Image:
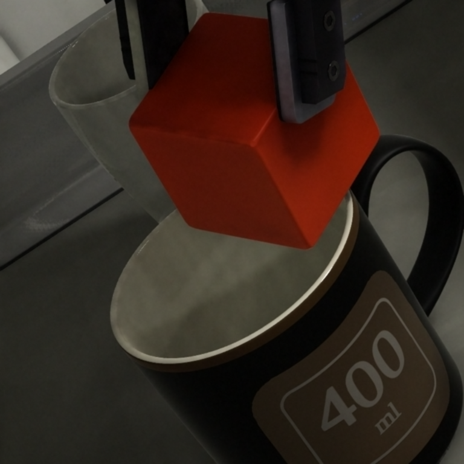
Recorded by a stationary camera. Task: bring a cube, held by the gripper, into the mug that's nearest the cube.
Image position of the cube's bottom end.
[284, 182]

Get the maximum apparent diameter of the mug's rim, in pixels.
263

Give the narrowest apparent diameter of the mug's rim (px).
143

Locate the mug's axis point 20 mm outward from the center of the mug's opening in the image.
[198, 214]

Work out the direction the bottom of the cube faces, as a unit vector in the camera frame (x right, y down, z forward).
[0.37, 0.63, 0.68]

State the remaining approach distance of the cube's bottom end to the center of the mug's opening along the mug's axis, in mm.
13 mm

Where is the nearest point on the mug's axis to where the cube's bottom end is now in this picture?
[209, 230]

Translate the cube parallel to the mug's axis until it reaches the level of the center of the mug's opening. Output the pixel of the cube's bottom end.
[303, 210]

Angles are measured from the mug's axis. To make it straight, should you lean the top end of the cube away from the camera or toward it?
away

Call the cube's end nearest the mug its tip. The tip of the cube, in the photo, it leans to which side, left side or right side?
left

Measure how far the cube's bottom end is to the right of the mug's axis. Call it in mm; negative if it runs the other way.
29

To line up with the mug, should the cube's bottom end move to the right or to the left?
left
